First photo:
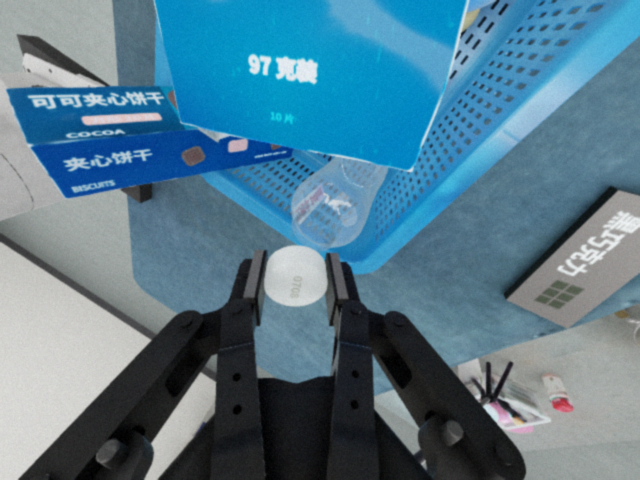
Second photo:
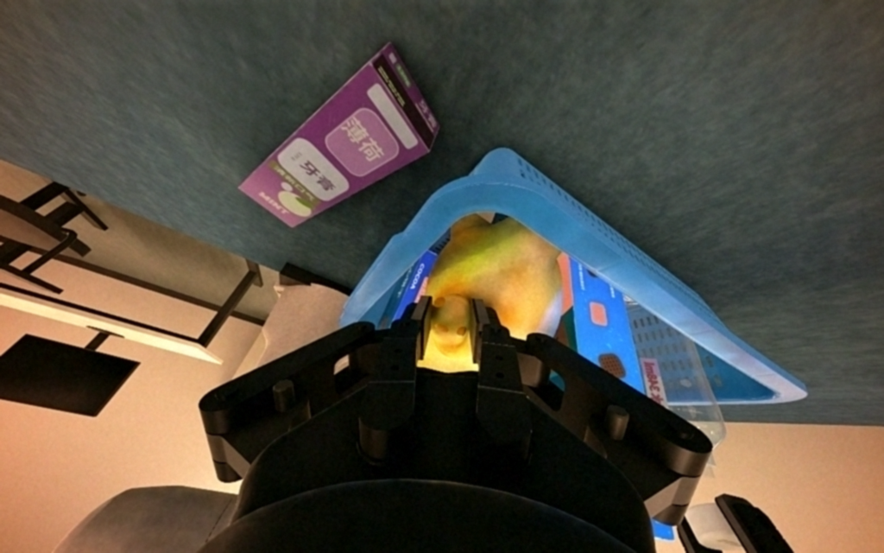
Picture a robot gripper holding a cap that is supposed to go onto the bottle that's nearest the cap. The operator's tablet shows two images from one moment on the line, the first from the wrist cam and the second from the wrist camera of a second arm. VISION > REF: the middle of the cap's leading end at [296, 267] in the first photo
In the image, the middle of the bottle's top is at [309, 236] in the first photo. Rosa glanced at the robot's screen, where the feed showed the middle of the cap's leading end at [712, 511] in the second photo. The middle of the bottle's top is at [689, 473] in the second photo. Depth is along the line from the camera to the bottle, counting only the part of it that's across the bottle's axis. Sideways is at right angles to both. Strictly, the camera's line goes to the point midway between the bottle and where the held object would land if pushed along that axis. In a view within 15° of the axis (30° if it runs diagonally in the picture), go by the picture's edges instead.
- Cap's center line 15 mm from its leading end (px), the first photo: [296, 285]
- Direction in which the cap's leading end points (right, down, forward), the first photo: [-0.07, -0.60, 0.80]
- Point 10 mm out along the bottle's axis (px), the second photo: [693, 490]
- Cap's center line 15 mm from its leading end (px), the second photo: [729, 540]
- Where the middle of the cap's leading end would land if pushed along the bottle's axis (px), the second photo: [702, 477]
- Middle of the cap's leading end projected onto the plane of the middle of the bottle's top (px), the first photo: [309, 248]

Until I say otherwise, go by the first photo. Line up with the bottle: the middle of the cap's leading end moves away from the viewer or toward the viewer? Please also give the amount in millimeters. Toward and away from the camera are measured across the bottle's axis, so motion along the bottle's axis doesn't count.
Toward, 9.7 mm

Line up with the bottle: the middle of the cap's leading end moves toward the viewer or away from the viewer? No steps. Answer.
Toward

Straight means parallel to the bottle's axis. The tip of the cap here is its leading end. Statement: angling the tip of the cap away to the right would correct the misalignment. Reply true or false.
true

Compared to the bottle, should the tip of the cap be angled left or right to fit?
Right.
